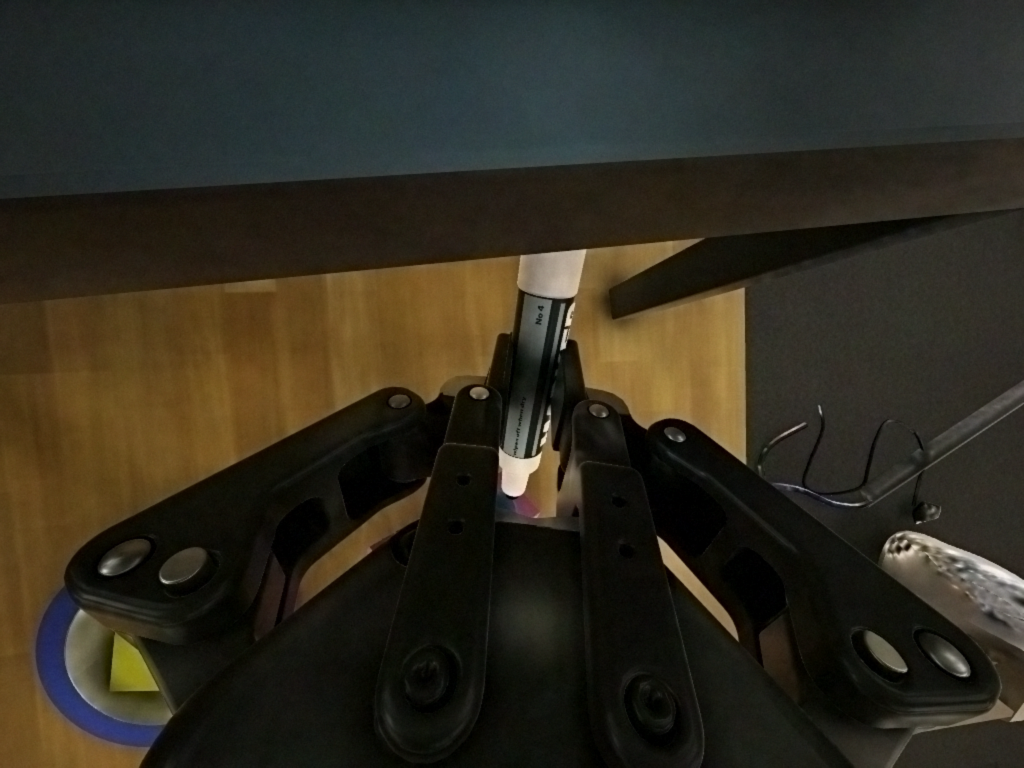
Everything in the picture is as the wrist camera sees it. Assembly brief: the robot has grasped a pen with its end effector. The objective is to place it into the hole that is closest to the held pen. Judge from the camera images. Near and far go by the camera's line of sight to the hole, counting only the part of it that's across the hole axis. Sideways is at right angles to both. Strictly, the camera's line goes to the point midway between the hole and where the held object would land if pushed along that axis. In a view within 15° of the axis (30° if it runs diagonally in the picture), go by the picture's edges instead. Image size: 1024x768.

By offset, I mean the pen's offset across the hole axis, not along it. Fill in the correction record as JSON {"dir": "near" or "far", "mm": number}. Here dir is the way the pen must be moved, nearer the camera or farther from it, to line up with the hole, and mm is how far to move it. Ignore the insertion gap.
{"dir": "far", "mm": 3}
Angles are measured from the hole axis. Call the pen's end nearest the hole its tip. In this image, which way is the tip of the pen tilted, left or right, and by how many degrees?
Right, 14 degrees
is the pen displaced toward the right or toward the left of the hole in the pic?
toward the right
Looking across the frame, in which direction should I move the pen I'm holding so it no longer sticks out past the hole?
To the left.
